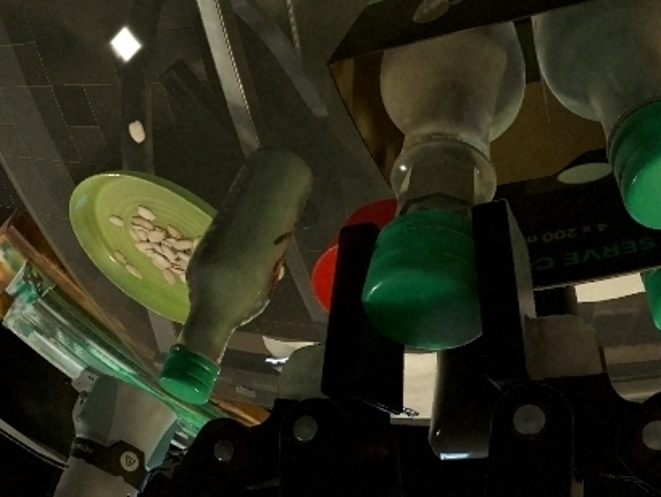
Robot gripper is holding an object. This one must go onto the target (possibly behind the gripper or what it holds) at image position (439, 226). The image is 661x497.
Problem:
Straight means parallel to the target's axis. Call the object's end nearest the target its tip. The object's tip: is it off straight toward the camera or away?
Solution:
Away, by 4°.
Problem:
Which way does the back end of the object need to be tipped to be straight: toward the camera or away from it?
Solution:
The back end needs to be tipped away from the camera.
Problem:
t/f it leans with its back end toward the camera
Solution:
true
